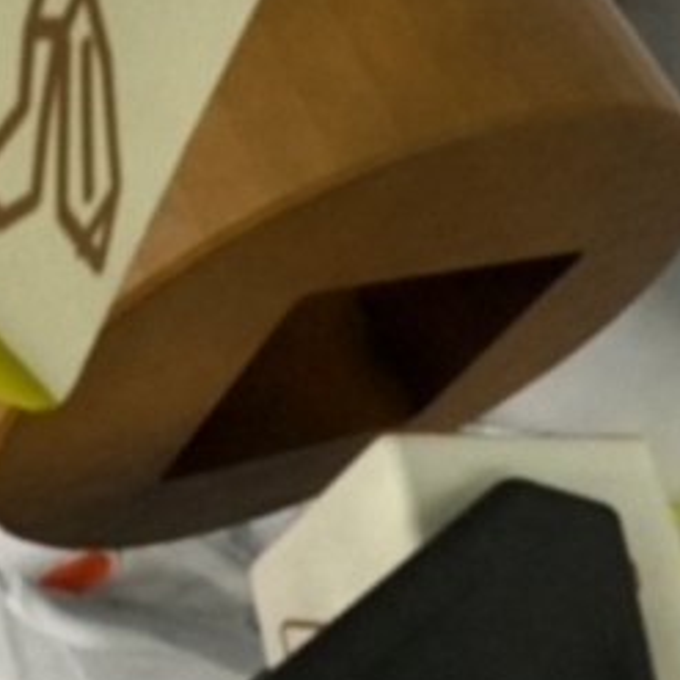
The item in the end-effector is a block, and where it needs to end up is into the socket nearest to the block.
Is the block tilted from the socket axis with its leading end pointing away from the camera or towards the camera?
Away
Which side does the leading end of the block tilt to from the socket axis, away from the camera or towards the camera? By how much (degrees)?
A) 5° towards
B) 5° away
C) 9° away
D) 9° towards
C
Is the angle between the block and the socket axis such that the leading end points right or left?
Right
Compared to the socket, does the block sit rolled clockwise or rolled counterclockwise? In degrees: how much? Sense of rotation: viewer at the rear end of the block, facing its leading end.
Counterclockwise, 1°
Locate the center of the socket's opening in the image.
(368, 369)
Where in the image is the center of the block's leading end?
(442, 500)
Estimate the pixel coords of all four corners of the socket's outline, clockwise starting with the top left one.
(298, 294), (589, 249), (416, 420), (154, 485)
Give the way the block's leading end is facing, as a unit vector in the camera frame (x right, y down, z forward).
[-0.24, -0.84, 0.48]
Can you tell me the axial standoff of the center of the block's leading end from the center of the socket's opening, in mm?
15.6 mm
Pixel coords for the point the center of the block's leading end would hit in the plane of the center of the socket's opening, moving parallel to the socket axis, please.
(373, 366)
